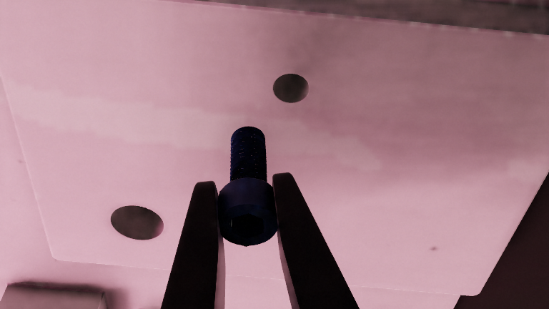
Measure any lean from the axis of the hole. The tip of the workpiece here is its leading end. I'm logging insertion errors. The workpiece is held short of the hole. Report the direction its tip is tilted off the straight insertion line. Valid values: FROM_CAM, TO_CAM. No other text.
FROM_CAM
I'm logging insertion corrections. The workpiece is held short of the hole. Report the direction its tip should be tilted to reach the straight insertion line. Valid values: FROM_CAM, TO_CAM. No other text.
TO_CAM
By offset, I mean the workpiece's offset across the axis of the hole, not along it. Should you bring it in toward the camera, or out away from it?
In toward the camera
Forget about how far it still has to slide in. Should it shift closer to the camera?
Yes
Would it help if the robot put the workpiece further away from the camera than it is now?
No
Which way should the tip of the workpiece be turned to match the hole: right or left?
Right
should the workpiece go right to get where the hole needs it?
yes
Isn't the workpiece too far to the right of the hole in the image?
No
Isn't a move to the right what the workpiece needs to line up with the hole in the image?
Yes
